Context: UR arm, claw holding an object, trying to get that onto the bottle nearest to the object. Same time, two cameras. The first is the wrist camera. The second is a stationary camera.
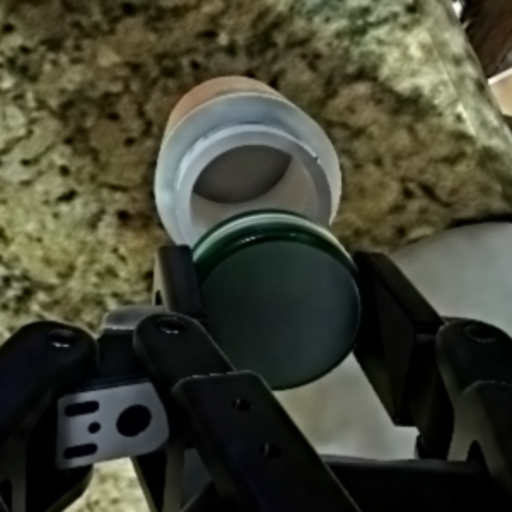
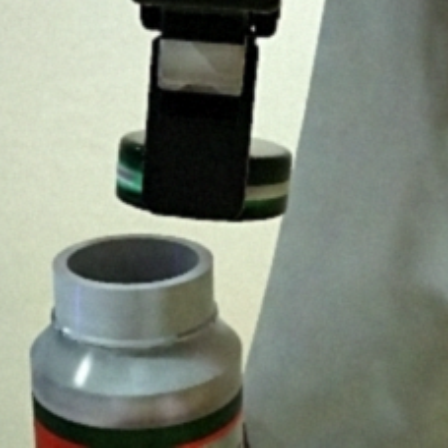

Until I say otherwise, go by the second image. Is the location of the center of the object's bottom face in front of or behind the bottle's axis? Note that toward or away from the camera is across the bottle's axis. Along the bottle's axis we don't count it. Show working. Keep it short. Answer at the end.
The second image: leading end at (200, 201), bottle at (132, 259)
The first image: leading end at (263, 287), bottle at (252, 206)
Let g be the gap along the axis, d the offset away from the second image's camera, and s the offset to the right in the second image
s ≈ 16.1 mm
In the second image it looks 12.9 mm out along the axis: 0.94 g + 0.34 d - 0.01 s = 12.9
In the first image it looks -3.8 mm across the axis (right is positive): 0.95 d - 0.31 s = -3.8
Solving: g = 13.4 mm, d = 1.3 mm
=> Behind
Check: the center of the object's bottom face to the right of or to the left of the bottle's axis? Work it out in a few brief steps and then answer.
Leading end at (200, 201), bottle at (132, 259)
Gap along the axis ≈ 13.5 mm
Pushed straight on, it lands at (201, 256)
Its miss has a component of 69.0 px to the right
Scale that way ≈ 4.29 px/mm
Offset = 69.0 / 4.29 = 16.1 mm
=> Right
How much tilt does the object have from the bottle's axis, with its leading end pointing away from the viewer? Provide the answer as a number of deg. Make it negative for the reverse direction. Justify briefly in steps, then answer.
Leading end at (200, 201)
10 mm back along its center line: (204, 158)
If it were straight, that would be at (200, 159)
The difference has a component of 0.9 px away from the viewer
At about 1.12 px/mm, that's 0.9 / 1.12 = 0.8 mm
Its tail end leans asin(0.8 / 10) = 5° that way, so its leading end points toward the viewer
=> -5
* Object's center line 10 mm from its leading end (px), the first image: (272, 308)
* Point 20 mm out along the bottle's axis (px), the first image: (260, 228)
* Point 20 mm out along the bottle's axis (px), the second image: (129, 177)
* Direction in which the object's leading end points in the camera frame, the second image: [-0.08, 0.98, 0.18]
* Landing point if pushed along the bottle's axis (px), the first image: (258, 268)
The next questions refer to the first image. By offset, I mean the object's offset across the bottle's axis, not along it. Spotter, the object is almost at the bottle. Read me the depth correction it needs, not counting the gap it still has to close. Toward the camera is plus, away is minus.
+15.8 mm
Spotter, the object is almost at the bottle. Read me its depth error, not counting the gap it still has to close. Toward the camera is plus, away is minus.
-15.8 mm
